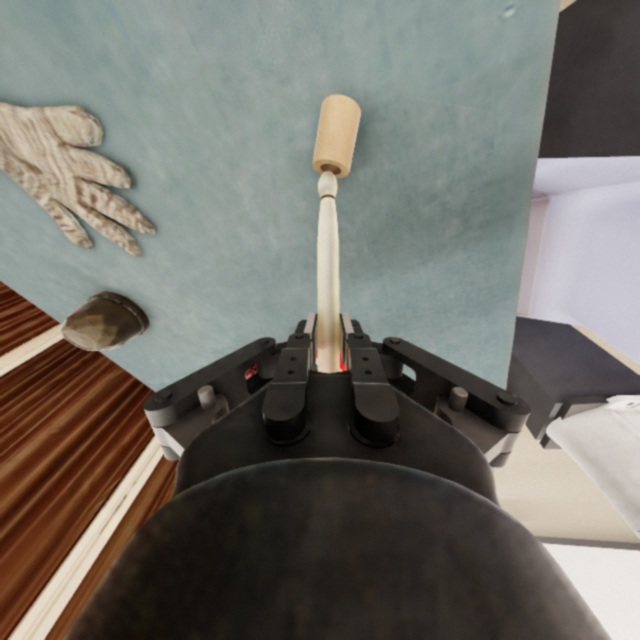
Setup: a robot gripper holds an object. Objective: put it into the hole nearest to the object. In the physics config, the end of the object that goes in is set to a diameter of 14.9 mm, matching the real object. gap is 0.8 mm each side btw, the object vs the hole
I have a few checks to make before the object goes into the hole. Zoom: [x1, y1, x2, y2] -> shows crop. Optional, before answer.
[260, 130, 370, 240]
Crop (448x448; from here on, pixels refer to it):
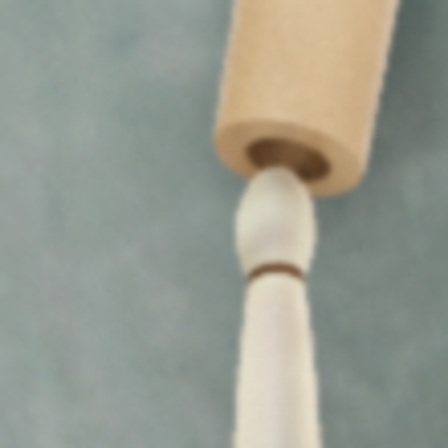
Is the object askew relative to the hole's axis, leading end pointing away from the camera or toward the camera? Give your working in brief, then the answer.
If it were straight, the object would be seen about 69° from end-on
It's seen about 50° from end-on
Its back end leans 69 - 50 = 19° toward the camera, so its leading end points away from the camera
Answer: Away
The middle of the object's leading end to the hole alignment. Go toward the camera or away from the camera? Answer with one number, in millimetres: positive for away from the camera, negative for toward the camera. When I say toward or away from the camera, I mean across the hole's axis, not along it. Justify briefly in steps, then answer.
Leading end at x=275, y=175, hole at x=288, y=160
Gap along the axis ≈ 1.6 mm
Pushed straight in, it lands at x=277, y=165
Its miss has a component of 7.4 px away from the camera
Scale that way ≈ 2.42 px/mm
Offset = 7.4 / 2.42 = 3.1 mm
Answer: -3.1
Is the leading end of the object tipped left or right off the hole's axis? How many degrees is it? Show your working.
Leading end at x=275, y=175
50 mm back along its center line: x=277, y=426
If it were straight, that would be at x=227, y=447
The difference has a component of 43.4 px right
At about 5.08 px/mm, that's 43.4 / 5.08 = 8.5 mm
Its back end leans asin(8.5 / 50) = 10° that way, so its leading end points left
Answer: Left, 10 deg
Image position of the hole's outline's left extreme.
x=245, y=150
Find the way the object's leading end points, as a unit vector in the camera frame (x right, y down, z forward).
[0.00, -1.00, 0.08]
